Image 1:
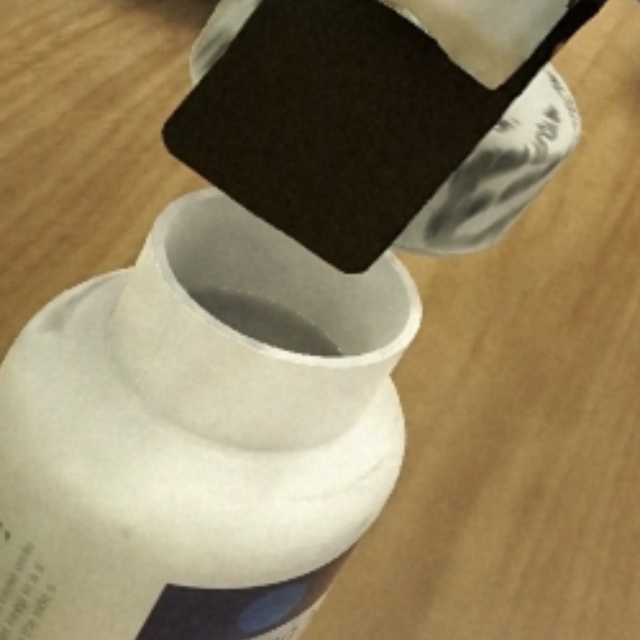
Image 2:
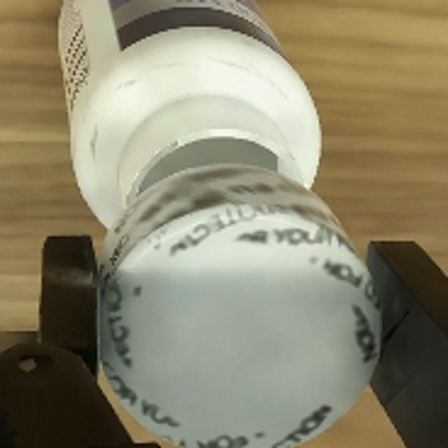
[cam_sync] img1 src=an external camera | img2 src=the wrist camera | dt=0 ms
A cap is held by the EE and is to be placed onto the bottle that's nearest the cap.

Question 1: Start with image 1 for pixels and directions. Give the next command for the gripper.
Swing the cap's back end 5.9° to the left, pivoting on its leading end. Shift the cap 0.1 cm to the right and 0.2 cm toward the viewer. Then guide it straight on.
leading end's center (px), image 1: (356, 144)
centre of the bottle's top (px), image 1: (295, 270)
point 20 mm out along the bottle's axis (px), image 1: (371, 134)
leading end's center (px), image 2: (222, 277)
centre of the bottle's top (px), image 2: (217, 211)
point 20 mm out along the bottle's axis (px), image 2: (241, 283)
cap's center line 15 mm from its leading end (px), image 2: (239, 331)
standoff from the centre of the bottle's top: 1.7 cm
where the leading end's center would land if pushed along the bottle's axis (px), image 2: (204, 217)
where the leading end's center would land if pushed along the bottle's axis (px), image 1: (293, 257)
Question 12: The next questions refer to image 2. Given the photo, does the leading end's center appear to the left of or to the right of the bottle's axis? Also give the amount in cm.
left, 0.2 cm
